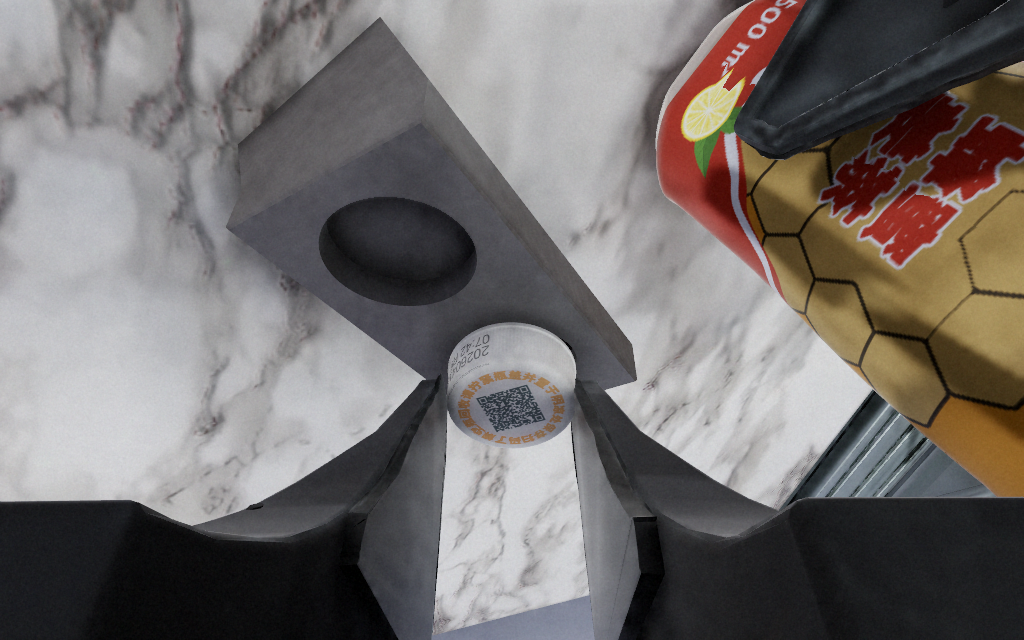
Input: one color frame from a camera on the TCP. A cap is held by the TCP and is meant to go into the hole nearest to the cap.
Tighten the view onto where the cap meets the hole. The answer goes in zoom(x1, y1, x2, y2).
zoom(390, 230, 650, 490)
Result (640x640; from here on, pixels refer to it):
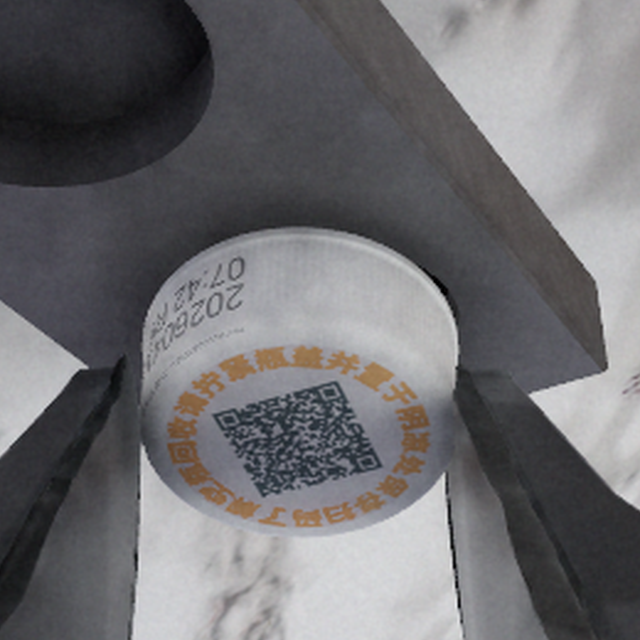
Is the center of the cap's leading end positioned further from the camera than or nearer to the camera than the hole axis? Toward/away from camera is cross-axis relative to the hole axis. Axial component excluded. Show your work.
Leading end at x=300, y=346, hole at x=306, y=331
Gap along the axis ≈ 4.5 mm
Pushed straight in, it lands at x=300, y=308
Its miss has a component of 22.5 px nearer to the camera
Scale that way ≈ 5.54 px/mm
Offset = 22.5 / 5.54 = 4.1 mm
=> nearer
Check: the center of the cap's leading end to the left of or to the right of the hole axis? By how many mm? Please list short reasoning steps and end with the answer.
Leading end at x=300, y=346, hole at x=306, y=331
Gap along the axis ≈ 4.5 mm
Pushed straight in, it lands at x=300, y=308
Its miss has a component of 6.2 px to the left
Scale that way ≈ 9.89 px/mm
Offset = 6.2 / 9.89 = 0.6 mm
=> 0.6 mm left
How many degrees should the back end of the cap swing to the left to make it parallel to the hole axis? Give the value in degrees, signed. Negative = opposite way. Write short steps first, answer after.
Leading end at x=300, y=346
10 mm back along its center line: x=299, y=420
If it were straight, that would be at x=299, y=435
The difference has a component of 0.7 px to the left
At about 10.68 px/mm, that's 0.7 / 10.68 = 0.1 mm
Its back end leans asin(0.1 / 10) = 1° that way, so its leading end points to the right
=> -1
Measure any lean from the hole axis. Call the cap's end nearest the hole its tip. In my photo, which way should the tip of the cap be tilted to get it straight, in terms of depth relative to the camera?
Toward the camera
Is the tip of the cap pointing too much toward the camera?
No
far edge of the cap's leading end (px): x=299, y=453
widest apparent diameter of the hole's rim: 307 px
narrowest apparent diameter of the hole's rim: 171 px
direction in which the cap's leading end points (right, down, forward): [0.01, -0.63, 0.78]
